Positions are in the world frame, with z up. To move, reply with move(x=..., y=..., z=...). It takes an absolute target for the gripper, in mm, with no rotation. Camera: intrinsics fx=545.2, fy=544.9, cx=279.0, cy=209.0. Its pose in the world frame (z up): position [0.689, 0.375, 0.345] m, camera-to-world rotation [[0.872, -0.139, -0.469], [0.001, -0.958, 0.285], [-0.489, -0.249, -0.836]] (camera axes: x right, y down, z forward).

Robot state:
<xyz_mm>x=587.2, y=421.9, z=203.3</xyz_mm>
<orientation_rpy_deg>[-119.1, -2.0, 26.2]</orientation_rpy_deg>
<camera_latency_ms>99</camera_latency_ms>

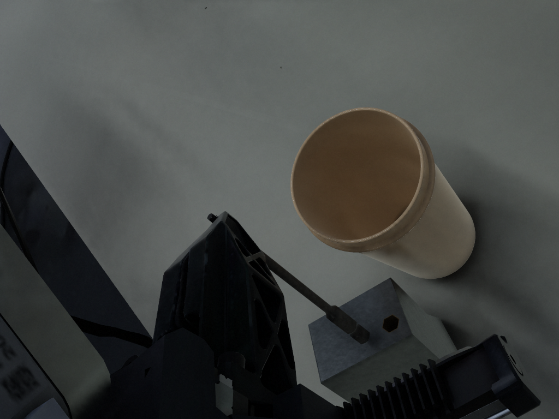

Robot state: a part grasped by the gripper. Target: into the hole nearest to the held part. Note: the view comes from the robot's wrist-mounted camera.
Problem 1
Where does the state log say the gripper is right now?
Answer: x=587.2, y=421.9, z=203.3

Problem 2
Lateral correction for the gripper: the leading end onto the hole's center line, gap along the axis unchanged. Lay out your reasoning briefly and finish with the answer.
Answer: Now at x=587.2, y=421.9, z=203.3
Move by x=9.3, y=7.9, z=-1.4
x: 587.2 + 9.3 = 596.5
y: 421.9 + 7.9 = 429.8
z: 203.3 - 1.4 = 201.9
=> move(x=596.5, y=429.8, z=201.9)
